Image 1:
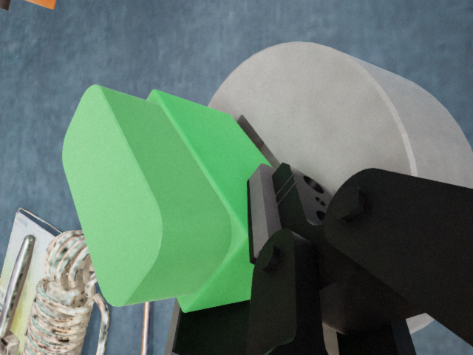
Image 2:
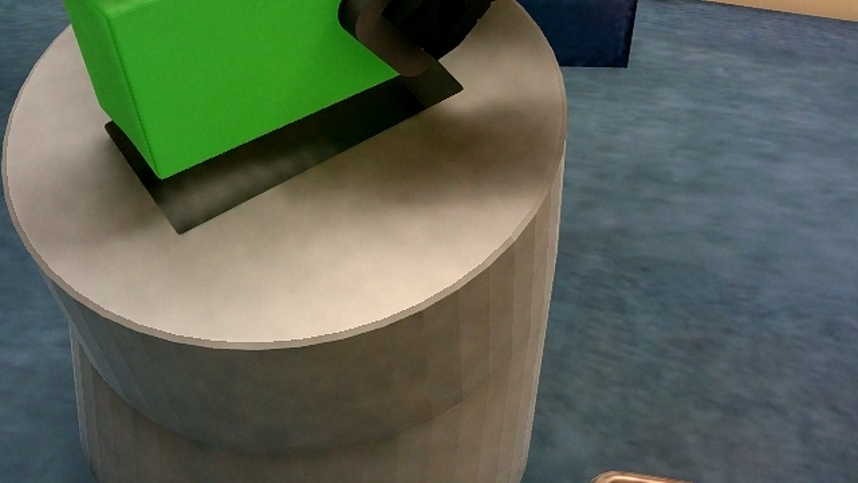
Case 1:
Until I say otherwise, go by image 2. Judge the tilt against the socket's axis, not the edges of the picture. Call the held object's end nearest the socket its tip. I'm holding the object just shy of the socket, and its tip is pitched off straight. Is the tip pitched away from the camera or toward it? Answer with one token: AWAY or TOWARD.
TOWARD

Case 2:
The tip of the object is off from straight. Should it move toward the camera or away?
away

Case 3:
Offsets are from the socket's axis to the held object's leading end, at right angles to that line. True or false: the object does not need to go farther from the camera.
True

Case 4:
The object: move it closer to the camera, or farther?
Closer

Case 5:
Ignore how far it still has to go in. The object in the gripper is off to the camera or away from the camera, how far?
Away from the camera, 1.2 mm.

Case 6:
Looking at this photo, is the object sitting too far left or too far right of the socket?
It's sitting too far left.
